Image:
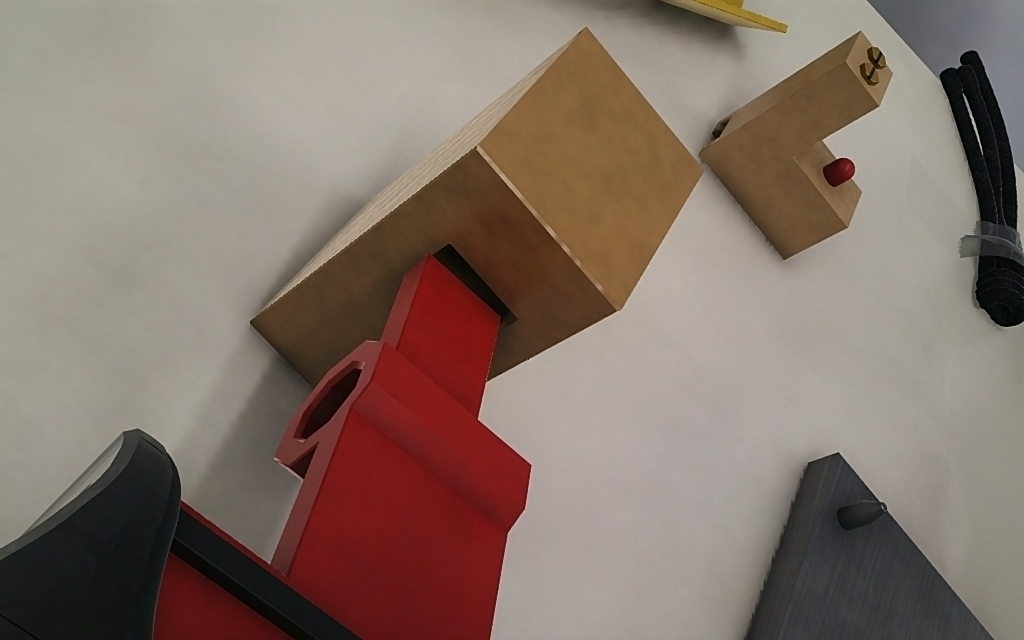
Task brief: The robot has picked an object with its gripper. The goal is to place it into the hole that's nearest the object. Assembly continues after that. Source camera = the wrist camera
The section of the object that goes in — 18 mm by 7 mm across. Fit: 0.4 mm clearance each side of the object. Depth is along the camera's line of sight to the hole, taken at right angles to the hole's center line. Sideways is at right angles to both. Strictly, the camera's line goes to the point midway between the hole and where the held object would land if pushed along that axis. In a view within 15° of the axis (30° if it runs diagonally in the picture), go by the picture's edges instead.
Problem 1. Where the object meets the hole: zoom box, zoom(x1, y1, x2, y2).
zoom(150, 120, 610, 580)
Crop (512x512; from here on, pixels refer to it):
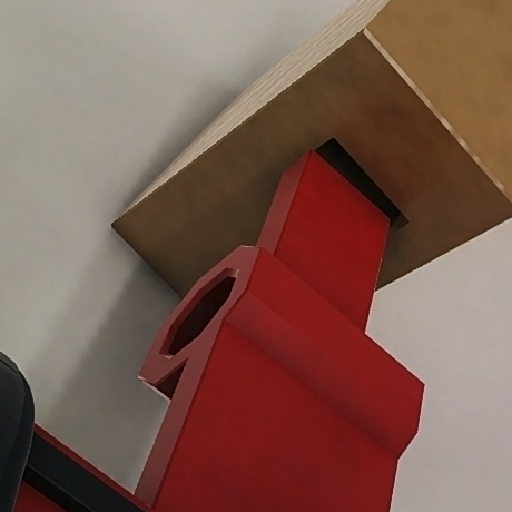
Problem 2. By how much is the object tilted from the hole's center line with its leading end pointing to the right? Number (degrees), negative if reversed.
-12
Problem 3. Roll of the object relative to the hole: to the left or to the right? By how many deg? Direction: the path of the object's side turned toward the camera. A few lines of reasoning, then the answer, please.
Across its leading end, its midline runs from (297, 159) to (376, 230)
Matched to the hole, that would run from (297, 159) to (376, 231)
So it's rolled about 1° to the left
=> left, 1°
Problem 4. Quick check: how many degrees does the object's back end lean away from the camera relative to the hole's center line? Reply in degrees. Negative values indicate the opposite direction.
-14
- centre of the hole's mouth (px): (357, 189)
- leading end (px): (337, 195)
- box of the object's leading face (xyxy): [282, 147, 391, 242]
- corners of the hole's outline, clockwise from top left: (304, 157), (333, 136), (410, 222), (380, 239)
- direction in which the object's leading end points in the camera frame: [0.12, -0.56, 0.82]
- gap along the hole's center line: 3.5 mm
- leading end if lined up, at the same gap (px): (348, 201)
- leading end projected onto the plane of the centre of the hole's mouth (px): (347, 183)
